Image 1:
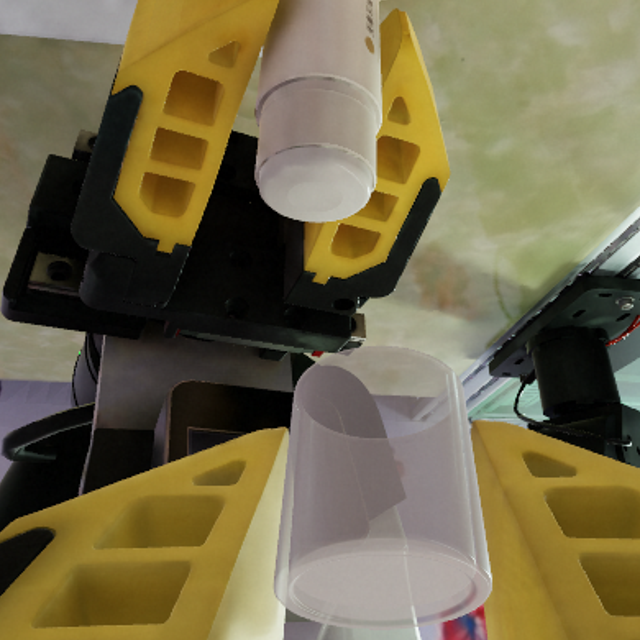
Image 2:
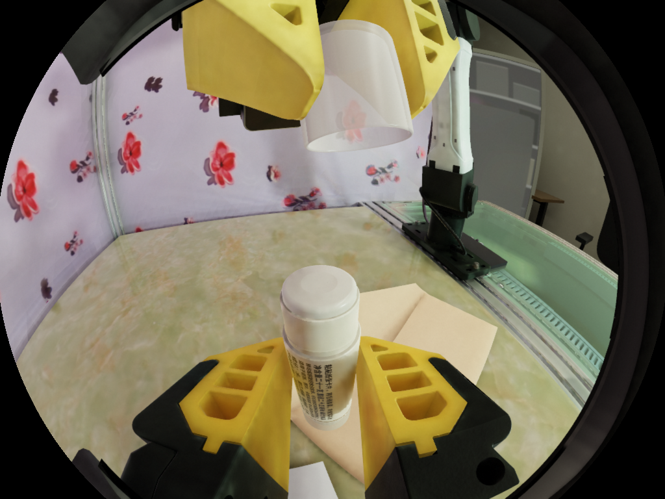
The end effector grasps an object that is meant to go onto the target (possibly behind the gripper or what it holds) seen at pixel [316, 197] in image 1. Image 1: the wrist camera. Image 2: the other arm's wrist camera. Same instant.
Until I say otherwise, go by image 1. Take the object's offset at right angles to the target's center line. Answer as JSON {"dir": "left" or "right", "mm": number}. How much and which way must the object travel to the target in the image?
{"dir": "left", "mm": 10.1}

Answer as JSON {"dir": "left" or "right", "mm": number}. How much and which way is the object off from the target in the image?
{"dir": "right", "mm": 10.1}

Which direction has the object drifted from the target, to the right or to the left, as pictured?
It has drifted to the right.

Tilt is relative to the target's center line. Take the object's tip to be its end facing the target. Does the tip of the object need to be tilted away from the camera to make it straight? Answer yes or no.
no

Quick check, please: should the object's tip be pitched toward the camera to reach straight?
Yes

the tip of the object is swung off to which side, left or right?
right

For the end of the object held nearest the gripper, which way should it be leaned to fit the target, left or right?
right

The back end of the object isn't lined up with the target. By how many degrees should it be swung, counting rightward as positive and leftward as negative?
+2°
